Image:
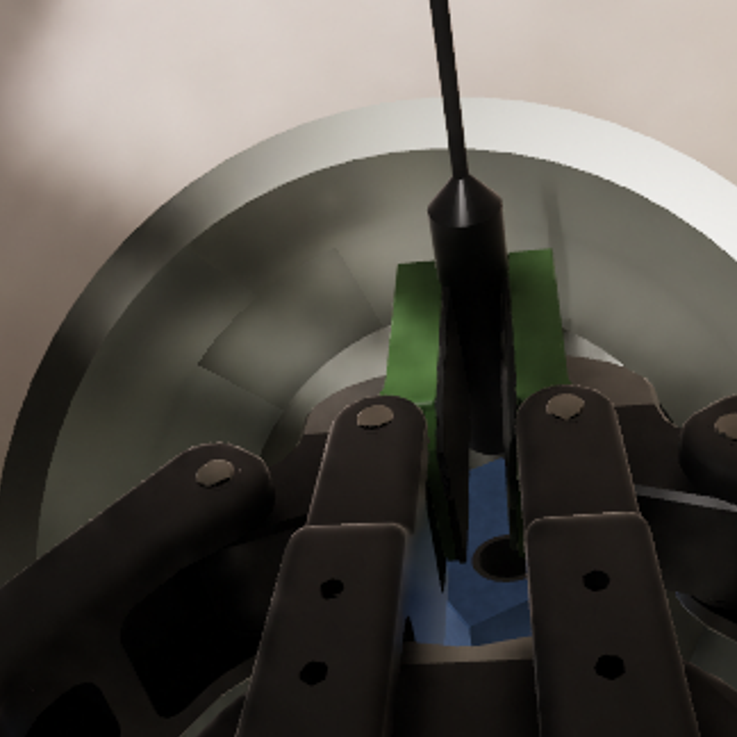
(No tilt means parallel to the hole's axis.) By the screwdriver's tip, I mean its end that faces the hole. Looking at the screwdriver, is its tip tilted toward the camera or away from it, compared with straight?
away

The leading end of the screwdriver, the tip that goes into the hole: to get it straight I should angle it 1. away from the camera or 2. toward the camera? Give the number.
2

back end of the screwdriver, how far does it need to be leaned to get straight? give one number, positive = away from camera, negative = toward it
+15°
